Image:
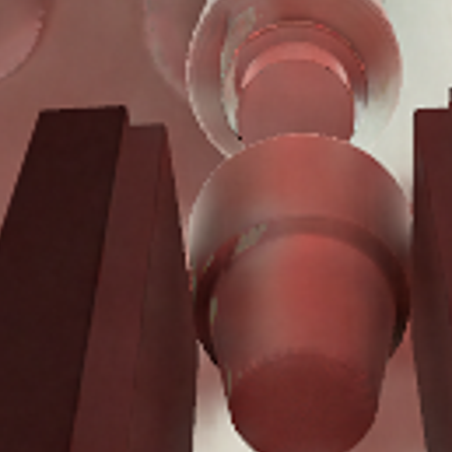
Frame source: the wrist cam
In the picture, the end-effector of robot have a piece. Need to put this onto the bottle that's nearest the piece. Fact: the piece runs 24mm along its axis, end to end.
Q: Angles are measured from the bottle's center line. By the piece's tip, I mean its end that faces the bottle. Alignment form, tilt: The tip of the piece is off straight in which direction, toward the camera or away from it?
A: The tip is off straight by 7.8° toward the camera.
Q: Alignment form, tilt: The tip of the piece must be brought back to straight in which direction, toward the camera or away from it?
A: The tip must be brought back 7.8° away from the camera.
